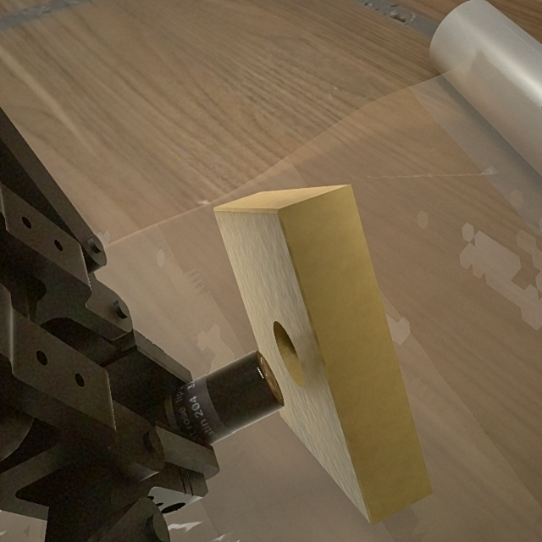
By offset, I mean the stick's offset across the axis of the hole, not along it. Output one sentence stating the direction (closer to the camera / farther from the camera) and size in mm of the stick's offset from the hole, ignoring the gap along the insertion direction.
The stick is 3.2 mm farther from the camera.
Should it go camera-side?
Yes.
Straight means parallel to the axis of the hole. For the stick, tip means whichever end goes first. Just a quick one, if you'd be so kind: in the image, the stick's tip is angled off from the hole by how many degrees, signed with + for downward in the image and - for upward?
-3.5°
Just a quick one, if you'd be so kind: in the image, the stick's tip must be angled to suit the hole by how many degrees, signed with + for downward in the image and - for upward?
+3.5°
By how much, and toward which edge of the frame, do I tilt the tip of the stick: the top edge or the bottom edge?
3.5° toward the bottom edge
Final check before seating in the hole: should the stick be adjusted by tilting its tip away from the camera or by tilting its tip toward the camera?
It should be adjusted by tilting its tip 18.8° away from the camera.
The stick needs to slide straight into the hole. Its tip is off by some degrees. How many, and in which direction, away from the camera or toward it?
18.8 degrees, toward the camera.
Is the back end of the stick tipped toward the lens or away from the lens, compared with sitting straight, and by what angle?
Away from the lens, 18.8°
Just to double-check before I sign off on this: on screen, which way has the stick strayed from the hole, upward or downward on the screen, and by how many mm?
Downward, 4.2 mm
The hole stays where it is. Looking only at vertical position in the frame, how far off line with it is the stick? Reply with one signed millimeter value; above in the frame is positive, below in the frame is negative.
-4.2 mm
